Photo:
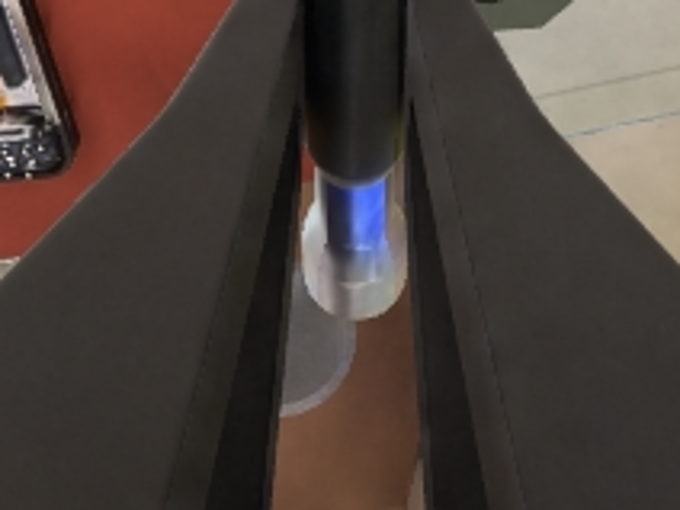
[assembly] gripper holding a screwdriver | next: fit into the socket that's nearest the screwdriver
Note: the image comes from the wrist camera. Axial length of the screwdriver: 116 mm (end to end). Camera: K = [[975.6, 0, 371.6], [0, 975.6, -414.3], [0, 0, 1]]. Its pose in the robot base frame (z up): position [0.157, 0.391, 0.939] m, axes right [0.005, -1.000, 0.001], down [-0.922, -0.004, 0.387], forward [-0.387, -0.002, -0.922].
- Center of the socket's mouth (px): (283, 333)
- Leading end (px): (355, 268)
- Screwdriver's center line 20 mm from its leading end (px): (354, 152)
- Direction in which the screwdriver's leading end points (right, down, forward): [0.00, 0.92, 0.39]
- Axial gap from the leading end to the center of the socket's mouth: 20.9 mm
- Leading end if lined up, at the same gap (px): (278, 228)
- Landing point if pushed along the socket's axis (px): (355, 375)

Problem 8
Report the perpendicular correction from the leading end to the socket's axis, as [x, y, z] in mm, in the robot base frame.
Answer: [0.0, 9.6, -4.8]

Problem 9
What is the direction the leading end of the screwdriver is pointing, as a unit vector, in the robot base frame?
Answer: [-1.00, 0.00, -0.01]

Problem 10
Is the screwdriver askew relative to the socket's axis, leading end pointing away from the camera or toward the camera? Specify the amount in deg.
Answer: 0°

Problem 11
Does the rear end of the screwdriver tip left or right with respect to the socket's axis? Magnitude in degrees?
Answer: 0°

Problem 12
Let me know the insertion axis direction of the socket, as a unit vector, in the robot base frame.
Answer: [-1.00, 0.00, 0.00]

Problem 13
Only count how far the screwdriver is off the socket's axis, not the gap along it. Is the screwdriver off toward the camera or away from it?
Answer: toward

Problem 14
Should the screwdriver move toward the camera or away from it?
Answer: away
